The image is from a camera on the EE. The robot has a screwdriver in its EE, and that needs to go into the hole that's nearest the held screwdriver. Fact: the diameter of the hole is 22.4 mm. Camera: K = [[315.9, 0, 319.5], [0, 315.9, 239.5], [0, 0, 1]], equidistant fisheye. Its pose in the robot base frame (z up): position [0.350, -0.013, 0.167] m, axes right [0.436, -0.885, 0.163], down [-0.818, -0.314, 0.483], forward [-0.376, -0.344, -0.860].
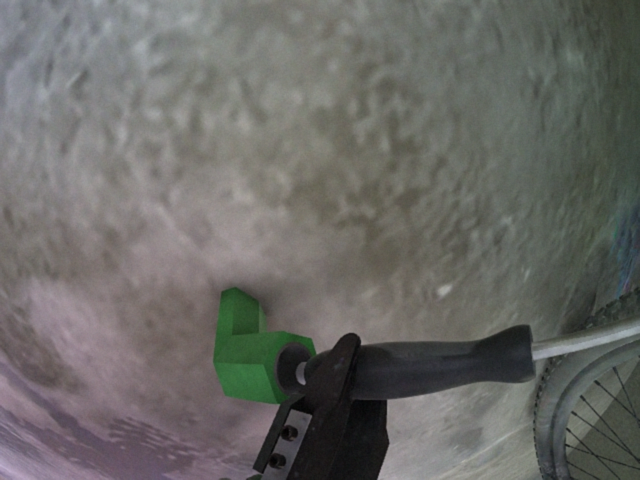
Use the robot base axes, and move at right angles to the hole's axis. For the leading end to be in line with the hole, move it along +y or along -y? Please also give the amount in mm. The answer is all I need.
+y, 3.5 mm
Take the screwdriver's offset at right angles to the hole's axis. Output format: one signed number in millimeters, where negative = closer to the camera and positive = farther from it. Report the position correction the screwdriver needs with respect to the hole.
-3.6
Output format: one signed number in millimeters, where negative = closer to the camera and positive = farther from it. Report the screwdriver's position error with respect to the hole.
3.6
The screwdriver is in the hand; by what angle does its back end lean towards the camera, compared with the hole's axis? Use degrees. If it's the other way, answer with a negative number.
0
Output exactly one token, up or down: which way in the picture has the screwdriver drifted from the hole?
down
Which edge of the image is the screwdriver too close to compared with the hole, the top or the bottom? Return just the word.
bottom
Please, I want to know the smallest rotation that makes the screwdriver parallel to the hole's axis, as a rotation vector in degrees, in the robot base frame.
[0, 0, 0]
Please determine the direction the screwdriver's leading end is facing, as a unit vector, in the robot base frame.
[-0.78, 0.38, -0.50]
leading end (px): (303, 373)
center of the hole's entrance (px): (295, 369)
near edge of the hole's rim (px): (276, 369)
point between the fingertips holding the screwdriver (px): (367, 346)
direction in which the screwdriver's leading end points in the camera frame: [-0.75, 0.28, 0.60]
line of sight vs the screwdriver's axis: 46°
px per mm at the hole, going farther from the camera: 1.6
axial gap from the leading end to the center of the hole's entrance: 1.2 mm
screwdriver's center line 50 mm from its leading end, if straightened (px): (404, 370)
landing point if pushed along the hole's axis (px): (301, 373)
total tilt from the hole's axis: 0°
